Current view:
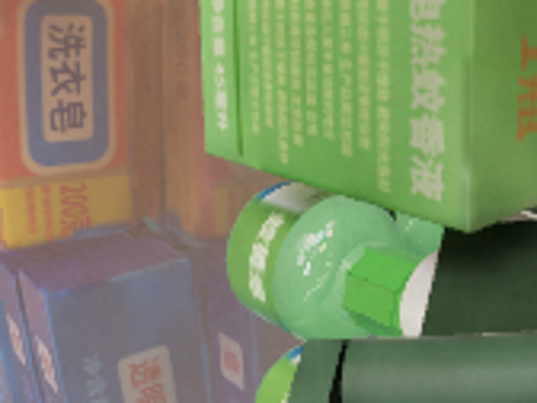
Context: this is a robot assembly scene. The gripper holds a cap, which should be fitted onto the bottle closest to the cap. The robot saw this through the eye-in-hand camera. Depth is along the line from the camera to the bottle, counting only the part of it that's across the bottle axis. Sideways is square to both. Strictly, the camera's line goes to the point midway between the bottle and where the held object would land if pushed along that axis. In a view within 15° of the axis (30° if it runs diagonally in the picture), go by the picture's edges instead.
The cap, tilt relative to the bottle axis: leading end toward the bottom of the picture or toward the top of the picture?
Up
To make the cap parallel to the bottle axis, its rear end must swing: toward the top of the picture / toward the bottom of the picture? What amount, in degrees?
Up, 7.9°
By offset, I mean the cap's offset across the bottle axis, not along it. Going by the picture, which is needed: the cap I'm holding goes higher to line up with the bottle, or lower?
lower
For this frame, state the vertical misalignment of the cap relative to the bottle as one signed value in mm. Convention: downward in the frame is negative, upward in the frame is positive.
+3.9 mm
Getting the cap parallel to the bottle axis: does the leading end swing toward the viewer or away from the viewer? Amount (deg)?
Toward, 8.4°
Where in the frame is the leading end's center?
(447, 297)
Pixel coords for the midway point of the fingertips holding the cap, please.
(505, 311)
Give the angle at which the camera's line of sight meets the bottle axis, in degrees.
52.6°
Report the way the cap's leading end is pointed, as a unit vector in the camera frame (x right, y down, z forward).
[-0.58, -0.18, 0.79]
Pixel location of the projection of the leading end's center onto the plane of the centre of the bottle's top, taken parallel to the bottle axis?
(426, 289)
